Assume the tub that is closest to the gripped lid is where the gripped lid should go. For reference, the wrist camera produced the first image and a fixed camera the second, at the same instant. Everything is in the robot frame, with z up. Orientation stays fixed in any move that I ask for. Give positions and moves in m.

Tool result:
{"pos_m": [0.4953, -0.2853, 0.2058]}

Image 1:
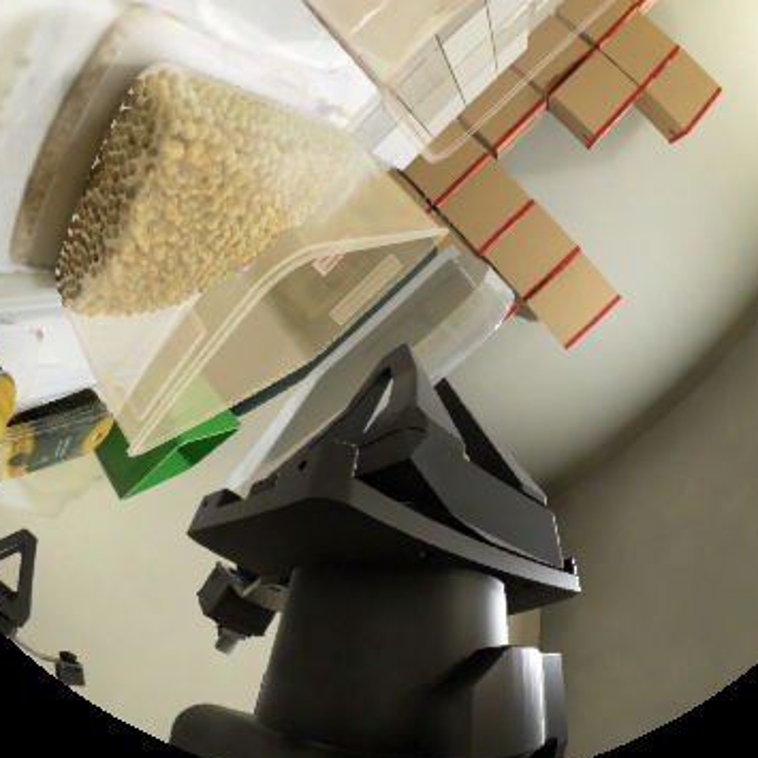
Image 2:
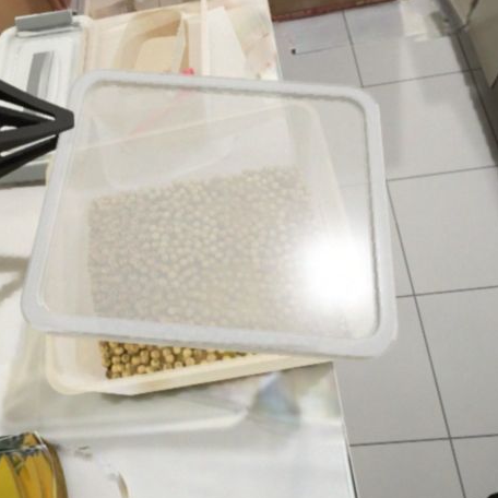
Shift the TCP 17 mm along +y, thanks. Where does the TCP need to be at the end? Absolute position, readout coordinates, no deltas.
[0.4953, -0.2683, 0.2058]
